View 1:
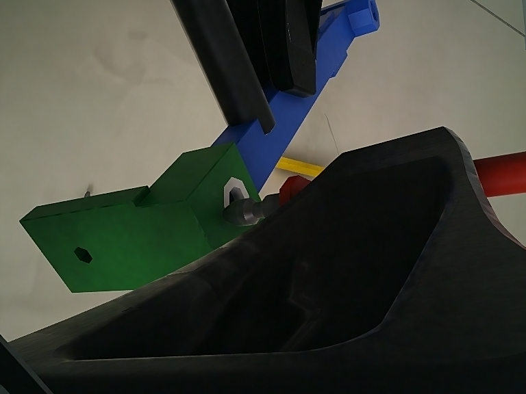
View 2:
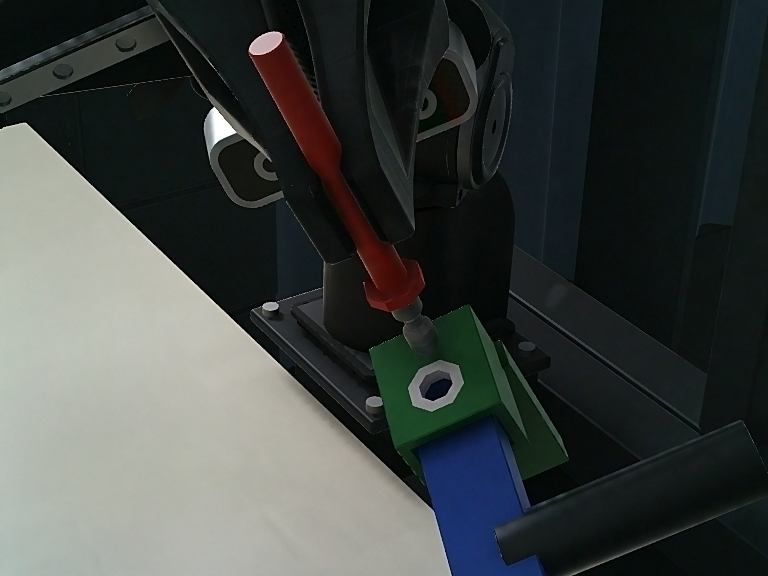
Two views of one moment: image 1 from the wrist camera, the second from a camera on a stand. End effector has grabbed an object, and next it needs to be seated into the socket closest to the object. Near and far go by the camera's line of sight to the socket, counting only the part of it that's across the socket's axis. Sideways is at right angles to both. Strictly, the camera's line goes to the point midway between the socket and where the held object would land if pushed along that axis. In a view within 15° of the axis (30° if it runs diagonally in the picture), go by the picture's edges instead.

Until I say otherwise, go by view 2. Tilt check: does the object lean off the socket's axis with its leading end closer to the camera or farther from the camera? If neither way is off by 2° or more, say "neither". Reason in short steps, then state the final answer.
If it were straight, the object would be seen about 42° from end-on
It's seen about 46° from end-on
Its rear end leans 46 - 42 = 4° farther from the camera, so its leading end points closer to the camera
Answer: closer
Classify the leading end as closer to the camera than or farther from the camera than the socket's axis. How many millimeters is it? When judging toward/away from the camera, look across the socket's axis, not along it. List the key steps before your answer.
View 2: leading end at [430, 351], socket at [435, 385]
View 1: leading end at [226, 214], socket at [236, 200]
Let g be the gap along the axis, d the offset away from view 2's camera, and s the offset to the right in view 2
s ≈ 3.0 mm
In view 2 it looks 6.1 mm out along the axis: 0.65 g + 0.76 d - 0.01 s = 6.1
In view 1 it looks -2.8 mm out along the axis: 0.84 g - 0.38 d - 0.38 s = -2.8
Solving: g = 1.2 mm, d = 7.0 mm
Answer: farther, 7.0 mm
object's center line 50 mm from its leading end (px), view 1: [449, 183]
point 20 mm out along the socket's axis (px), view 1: [311, 190]
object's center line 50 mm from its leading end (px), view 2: [332, 169]
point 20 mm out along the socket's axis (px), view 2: [394, 328]
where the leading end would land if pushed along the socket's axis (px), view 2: [432, 354]
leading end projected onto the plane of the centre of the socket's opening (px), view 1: [221, 215]
